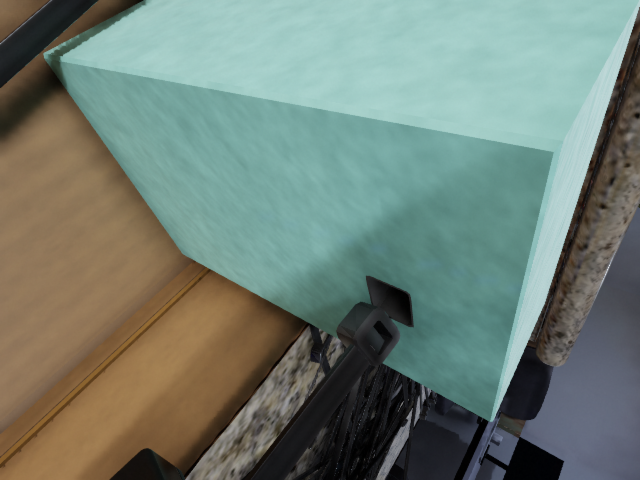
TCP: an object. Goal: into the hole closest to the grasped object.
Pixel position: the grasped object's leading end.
(382, 315)
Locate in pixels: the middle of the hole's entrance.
(390, 302)
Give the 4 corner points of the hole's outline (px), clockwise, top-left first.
(366, 276), (408, 293), (412, 327), (374, 309)
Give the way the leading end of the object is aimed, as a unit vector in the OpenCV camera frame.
[0.63, -0.67, 0.40]
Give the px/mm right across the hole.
6.5
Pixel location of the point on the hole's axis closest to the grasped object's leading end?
(381, 314)
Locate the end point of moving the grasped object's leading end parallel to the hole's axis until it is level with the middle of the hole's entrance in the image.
(391, 302)
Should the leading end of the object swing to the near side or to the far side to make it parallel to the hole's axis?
Far side
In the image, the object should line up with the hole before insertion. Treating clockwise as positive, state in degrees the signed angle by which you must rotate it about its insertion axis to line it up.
+27°
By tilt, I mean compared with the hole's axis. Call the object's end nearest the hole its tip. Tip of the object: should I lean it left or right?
Left.
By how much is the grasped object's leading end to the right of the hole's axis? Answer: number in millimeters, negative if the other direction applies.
+0.2
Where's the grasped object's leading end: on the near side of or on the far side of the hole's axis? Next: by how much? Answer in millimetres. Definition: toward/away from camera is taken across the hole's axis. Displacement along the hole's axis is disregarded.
0.0 mm
